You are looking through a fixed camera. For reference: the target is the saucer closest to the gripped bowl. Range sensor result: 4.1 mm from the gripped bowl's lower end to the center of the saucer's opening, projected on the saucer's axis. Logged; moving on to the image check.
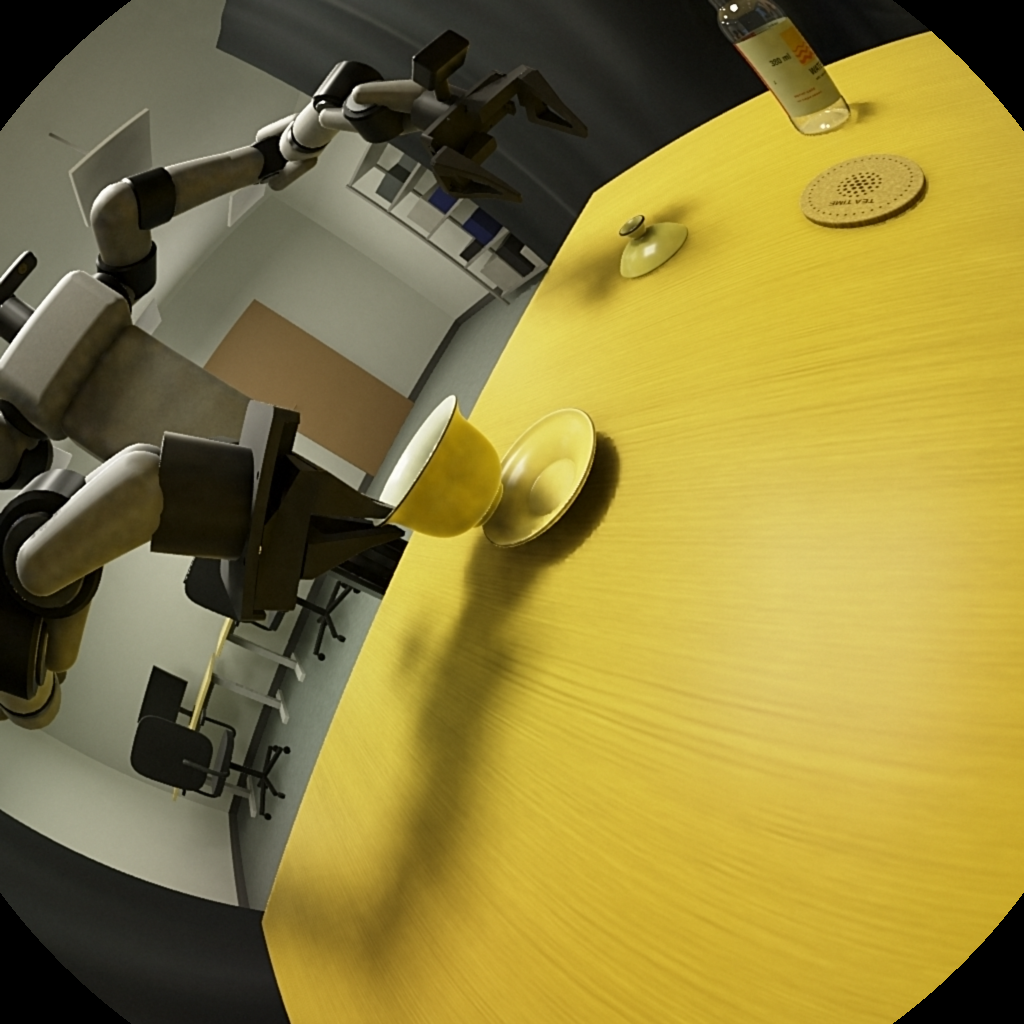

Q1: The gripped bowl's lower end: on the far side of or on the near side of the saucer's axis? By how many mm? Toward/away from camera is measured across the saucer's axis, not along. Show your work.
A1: Leading end at (487, 505), saucer at (532, 473)
Gap along the axis ≈ 4.1 mm
Pushed straight in, it lands at (492, 508)
Its miss has a component of 14.1 px to the far side
Scale that way ≈ 0.76 px/mm
Offset = 14.1 / 0.76 = 18.6 mm
Answer: 18.6 mm to the far side
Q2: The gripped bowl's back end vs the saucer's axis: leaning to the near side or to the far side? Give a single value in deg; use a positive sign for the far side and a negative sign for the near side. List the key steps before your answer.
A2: If it were straight, the gripped bowl would be seen about 64° from end-on
It's seen about 70° from end-on
Its back end leans 70 - 64 = 6° to the far side, so its leading end points to the near side
Answer: 6
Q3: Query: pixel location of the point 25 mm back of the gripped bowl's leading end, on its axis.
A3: (454, 485)
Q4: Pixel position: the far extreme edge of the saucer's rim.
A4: (503, 458)
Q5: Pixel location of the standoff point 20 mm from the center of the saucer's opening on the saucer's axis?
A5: (507, 455)
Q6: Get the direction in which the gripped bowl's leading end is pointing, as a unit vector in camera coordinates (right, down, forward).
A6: [0.79, 0.47, 0.39]
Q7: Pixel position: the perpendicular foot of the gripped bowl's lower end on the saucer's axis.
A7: (527, 469)
